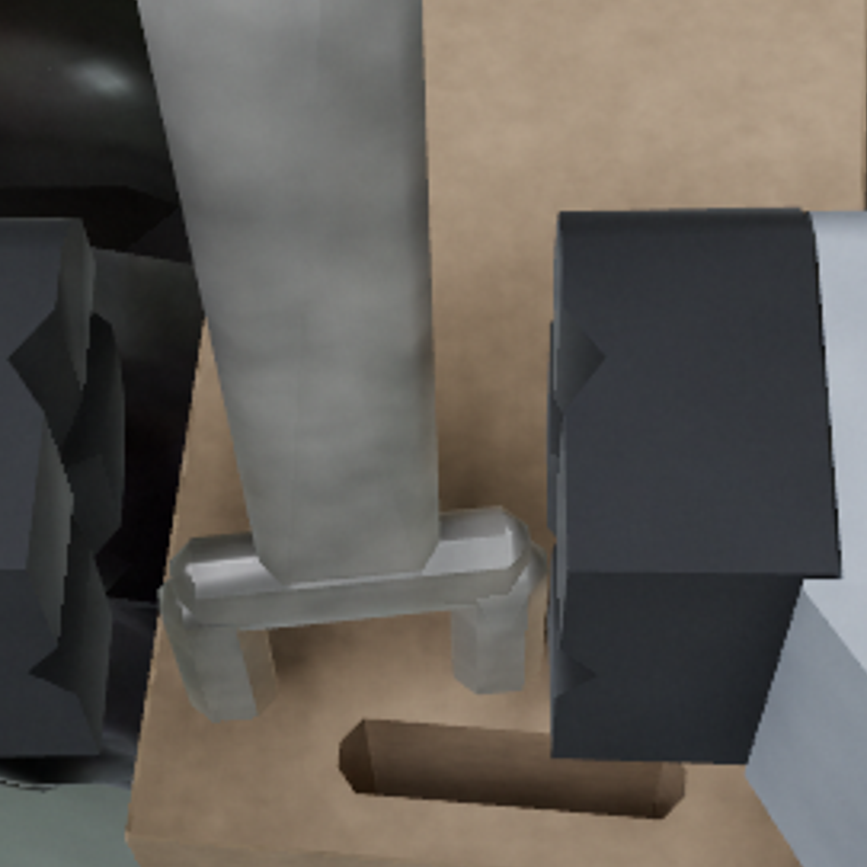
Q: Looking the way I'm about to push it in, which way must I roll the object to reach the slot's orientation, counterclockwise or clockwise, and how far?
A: Clockwise, 11.4°.
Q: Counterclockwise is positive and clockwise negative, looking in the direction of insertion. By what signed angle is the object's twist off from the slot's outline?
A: +11.4°
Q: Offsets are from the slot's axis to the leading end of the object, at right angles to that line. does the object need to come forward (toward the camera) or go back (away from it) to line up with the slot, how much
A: forward, 1.9 mm
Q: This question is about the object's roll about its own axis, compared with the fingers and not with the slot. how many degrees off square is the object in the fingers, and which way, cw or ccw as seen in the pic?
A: 6.7° ccw
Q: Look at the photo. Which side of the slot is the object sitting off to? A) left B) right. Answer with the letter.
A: A
